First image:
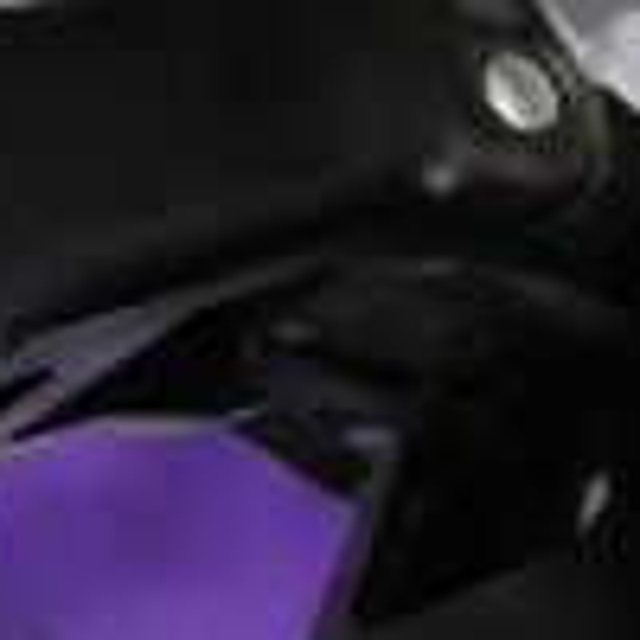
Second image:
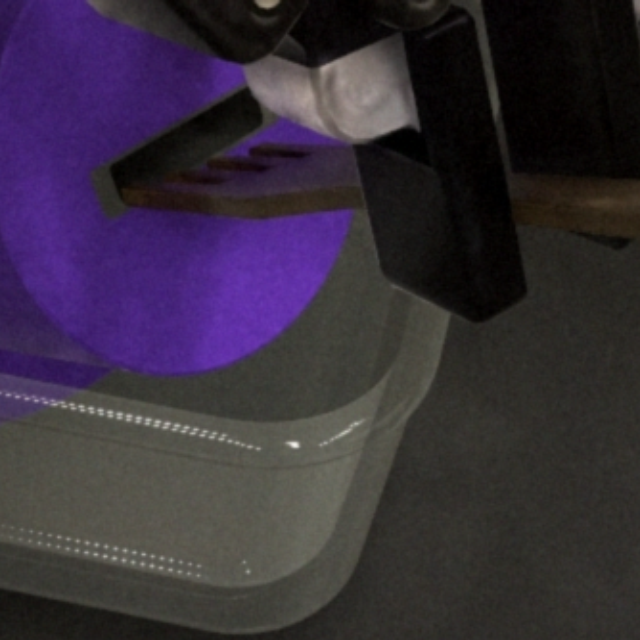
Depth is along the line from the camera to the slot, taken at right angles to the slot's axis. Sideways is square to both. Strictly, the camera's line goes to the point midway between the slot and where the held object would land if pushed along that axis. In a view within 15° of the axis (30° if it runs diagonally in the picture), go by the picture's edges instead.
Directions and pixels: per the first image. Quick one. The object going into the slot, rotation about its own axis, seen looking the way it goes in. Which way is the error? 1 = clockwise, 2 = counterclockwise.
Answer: 1

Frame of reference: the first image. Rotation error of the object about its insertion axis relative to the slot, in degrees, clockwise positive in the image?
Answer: +9.6

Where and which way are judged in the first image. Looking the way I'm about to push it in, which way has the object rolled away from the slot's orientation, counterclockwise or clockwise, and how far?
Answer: Clockwise, 9.6°.

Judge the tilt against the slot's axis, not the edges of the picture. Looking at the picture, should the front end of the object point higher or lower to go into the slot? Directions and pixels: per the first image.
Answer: lower

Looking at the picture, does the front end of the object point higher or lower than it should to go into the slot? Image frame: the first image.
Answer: higher

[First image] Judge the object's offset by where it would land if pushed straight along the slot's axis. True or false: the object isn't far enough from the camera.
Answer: False

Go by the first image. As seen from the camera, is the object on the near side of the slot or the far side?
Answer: far

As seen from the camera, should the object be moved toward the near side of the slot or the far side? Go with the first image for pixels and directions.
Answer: near

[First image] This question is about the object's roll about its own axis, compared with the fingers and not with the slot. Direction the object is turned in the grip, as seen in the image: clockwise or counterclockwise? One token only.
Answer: clockwise

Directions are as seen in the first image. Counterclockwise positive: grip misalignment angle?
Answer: -7.6°
